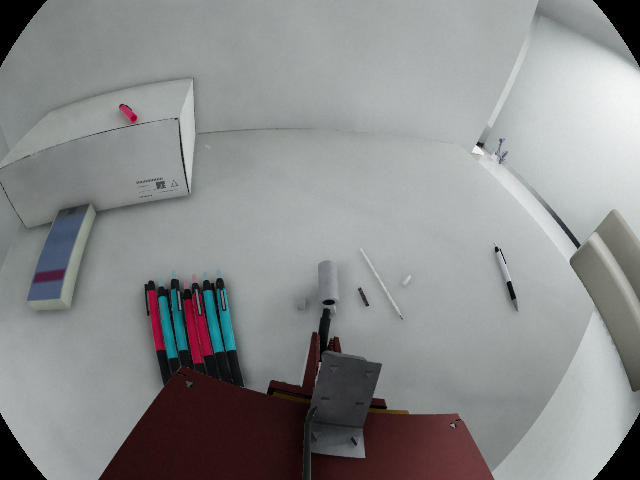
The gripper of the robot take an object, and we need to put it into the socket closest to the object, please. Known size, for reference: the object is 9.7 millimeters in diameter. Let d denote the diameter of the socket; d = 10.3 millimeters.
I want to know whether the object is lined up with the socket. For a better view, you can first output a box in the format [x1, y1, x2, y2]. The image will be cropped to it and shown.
[280, 260, 380, 360]
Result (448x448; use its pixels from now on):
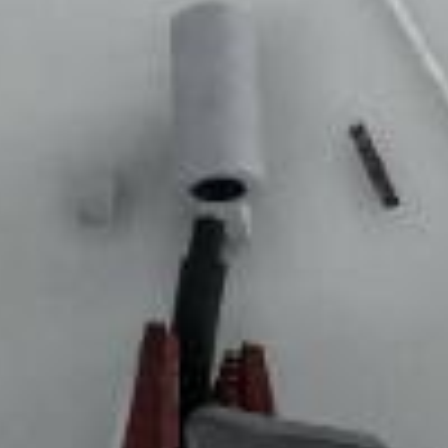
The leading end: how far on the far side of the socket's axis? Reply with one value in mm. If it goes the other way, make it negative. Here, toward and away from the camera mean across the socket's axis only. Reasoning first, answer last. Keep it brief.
Leading end at (209, 223), socket at (218, 190)
Gap along the axis ≈ 10.3 mm
Pushed straight in, it lands at (208, 178)
Its miss has a component of 12.2 px to the near side
Scale that way ≈ 2.19 px/mm
Offset = 12.2 / 2.19 = 5.6 mm
Final answer: -5.6
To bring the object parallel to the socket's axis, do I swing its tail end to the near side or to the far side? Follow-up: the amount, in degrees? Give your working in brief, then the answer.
If it were straight, the object would be seen about 64° from end-on
It's seen about 68° from end-on
Its tail end leans 68 - 64 = 4° to the far side, so its leading end points to the near side
Final answer: 4° to the near side
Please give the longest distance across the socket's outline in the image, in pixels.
49
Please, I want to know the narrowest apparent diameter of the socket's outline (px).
22
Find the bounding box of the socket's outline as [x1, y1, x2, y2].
[194, 179, 243, 201]
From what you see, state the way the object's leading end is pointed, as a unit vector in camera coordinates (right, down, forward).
[0.14, -0.78, 0.61]
